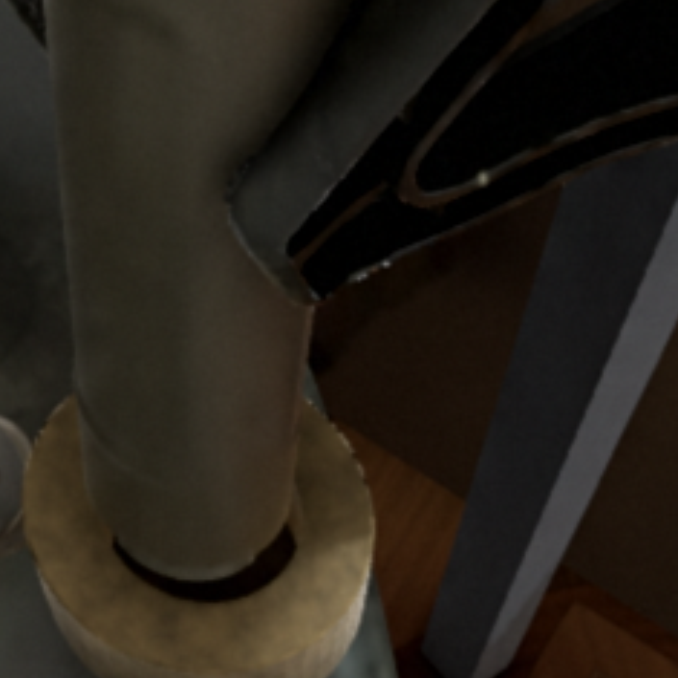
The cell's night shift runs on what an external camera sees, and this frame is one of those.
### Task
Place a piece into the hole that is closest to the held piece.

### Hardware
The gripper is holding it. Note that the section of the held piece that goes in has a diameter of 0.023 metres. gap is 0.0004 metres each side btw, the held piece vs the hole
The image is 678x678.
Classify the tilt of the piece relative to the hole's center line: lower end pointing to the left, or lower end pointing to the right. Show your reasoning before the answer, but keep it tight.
Lower end at (188, 512)
50 mm back along its center line: (196, 181)
If it were straight, that would be at (159, 244)
The difference has a component of 43.7 px to the right
At about 12.03 px/mm, that's 43.7 / 12.03 = 3.6 mm
Its back end leans asin(3.6 / 50) = 4° that way, so its lower end points to the left
Answer: Left
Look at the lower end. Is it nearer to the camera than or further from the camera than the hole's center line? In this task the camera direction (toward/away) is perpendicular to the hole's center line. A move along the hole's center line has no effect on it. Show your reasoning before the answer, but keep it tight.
Lower end at (188, 512), hole at (203, 510)
Gap along the axis ≈ 2.3 mm
Pushed straight in, it lands at (189, 521)
Its miss has a component of 11.0 px nearer to the camera
Scale that way ≈ 7.72 px/mm
Offset = 11.0 / 7.72 = 1.4 mm
Answer: Nearer
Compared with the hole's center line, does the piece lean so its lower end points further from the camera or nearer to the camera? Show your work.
Lower end at (188, 512)
50 mm back along its center line: (196, 181)
If it were straight, that would be at (159, 244)
The difference has a component of 69.8 px further from the camera
At about 10.6 px/mm, that's 69.8 / 10.6 = 6.6 mm
Its back end leans asin(6.6 / 50) = 8° that way, so its lower end points nearer to the camera
Answer: Nearer
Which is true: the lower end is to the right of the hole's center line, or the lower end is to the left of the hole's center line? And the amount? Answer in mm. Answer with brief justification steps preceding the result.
Lower end at (188, 512), hole at (203, 510)
Gap along the axis ≈ 2.3 mm
Pushed straight in, it lands at (189, 521)
Its miss has a component of 14.7 px to the left
Scale that way ≈ 8.49 px/mm
Offset = 14.7 / 8.49 = 1.7 mm
Answer: 1.7 mm left
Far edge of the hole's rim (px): (194, 419)
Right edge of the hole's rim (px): (302, 510)
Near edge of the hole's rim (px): (212, 603)
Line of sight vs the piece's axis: 34 deg
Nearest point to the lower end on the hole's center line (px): (202, 501)
